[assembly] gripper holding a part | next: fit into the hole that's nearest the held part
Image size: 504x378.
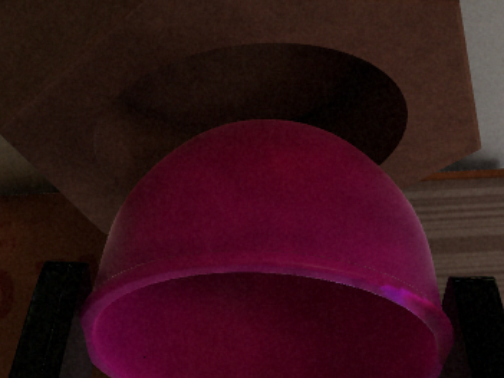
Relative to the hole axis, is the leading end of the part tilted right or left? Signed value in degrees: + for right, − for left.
8
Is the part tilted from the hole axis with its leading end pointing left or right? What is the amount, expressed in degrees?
Right, 8°
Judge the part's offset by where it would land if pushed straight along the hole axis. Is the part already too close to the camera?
No
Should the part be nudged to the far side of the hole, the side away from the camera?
No
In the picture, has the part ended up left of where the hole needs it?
No
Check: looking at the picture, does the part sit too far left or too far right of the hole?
Too far right
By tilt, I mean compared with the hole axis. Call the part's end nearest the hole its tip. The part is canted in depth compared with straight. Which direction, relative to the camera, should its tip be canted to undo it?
Toward the camera
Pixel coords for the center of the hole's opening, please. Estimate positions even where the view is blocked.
(250, 140)
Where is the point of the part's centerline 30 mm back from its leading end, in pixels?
(263, 328)
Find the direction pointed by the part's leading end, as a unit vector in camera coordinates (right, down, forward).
[0.08, -0.82, 0.56]
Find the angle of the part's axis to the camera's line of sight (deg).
56°
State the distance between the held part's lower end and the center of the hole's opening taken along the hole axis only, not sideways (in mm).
5.2 mm
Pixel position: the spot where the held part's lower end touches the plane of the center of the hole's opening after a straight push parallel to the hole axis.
(266, 149)
